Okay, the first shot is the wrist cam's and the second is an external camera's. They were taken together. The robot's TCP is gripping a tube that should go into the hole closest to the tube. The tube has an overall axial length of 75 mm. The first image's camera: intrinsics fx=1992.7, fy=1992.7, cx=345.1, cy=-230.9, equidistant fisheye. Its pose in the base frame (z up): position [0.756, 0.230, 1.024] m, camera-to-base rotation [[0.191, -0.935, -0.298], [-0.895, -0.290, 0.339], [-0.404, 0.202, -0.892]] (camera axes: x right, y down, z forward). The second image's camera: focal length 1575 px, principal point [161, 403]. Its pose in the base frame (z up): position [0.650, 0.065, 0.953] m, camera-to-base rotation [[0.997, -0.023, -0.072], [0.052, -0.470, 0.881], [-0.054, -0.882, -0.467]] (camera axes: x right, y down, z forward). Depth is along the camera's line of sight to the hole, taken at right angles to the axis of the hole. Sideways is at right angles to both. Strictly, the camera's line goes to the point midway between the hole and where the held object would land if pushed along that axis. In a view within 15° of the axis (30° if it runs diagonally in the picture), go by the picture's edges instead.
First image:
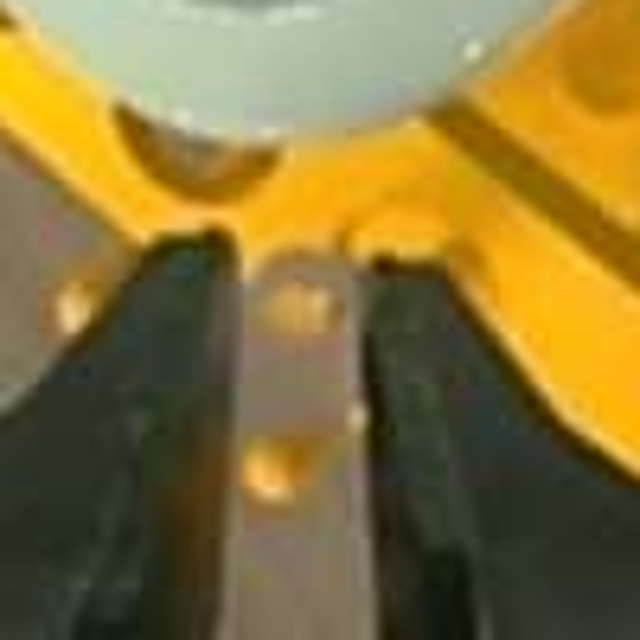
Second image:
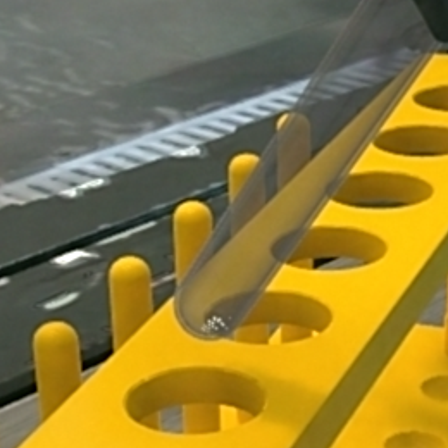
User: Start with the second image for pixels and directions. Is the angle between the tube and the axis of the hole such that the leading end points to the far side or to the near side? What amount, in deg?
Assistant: 21 deg to the far side

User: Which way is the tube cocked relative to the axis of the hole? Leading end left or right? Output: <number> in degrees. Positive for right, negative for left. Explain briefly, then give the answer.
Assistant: Leading end at [193, 327]
50 mm back along its center line: [353, 93]
If it were straight, that would be at [178, 10]
The difference has a component of 166.6 px right
At about 7.17 px/mm, that's 166.6 / 7.17 = 23.2 mm
Its rear end leans asin(23.2 / 50) = 28° that way, so its leading end points left
=> -28

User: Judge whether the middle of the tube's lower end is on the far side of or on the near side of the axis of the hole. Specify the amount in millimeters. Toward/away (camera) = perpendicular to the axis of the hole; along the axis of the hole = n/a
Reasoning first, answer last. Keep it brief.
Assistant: The second image: leading end at [193, 327], hole at [195, 399]
The first image: leading end at [301, 294], hole at [411, 298]
Let g be the gap along the axis, d the offset away from the second image's camera, and s the offset to the right in the second image
s ≈ 0.3 mm
In the second image it looks 11.3 mm out along the axis: 0.88 g + 0.47 d = 11.3
In the first image it looks -9.4 mm across the axis (right is positive): -0.9 d - 0.44 s = -9.4
Solving: g = 7.3 mm, d = 10.3 mm
=> 10.3 mm to the far side

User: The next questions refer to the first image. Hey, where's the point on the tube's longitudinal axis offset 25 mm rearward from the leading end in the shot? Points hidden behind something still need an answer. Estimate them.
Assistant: [299, 310]

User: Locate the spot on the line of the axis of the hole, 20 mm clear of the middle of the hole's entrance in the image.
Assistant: [338, 381]

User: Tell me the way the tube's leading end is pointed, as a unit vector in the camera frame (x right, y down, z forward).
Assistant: [-0.02, 0.20, 0.98]

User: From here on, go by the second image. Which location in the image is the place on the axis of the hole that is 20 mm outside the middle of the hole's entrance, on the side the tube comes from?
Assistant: [189, 279]

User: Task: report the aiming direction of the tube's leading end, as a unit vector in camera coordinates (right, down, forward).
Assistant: [-0.42, 0.61, 0.68]

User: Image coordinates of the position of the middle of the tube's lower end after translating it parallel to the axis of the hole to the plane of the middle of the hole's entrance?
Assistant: [196, 368]

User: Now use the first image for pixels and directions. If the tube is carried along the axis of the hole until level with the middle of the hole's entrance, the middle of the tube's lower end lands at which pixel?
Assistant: [328, 267]
